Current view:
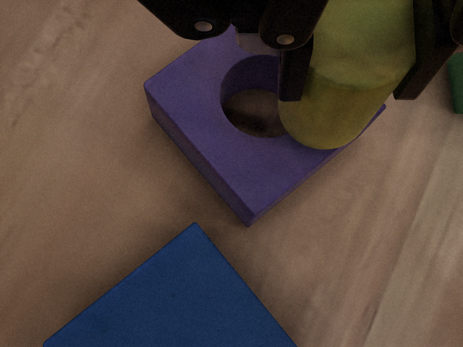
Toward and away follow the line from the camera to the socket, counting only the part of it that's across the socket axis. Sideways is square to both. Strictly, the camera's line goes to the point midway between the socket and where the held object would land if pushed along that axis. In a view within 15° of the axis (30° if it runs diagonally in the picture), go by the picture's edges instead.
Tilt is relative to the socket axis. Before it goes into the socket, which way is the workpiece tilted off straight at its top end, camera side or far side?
Camera side

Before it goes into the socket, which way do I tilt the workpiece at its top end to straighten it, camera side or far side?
Far side

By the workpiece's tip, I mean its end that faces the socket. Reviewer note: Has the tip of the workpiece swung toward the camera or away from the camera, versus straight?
The tip has swung 7° away from the camera.

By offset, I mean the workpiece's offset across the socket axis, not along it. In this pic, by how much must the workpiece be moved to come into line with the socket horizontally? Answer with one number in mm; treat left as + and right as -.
+24.7 mm

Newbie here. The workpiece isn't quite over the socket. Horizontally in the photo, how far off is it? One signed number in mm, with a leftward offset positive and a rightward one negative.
-24.7 mm

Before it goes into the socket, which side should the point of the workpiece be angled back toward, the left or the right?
It should be angled back toward the left.
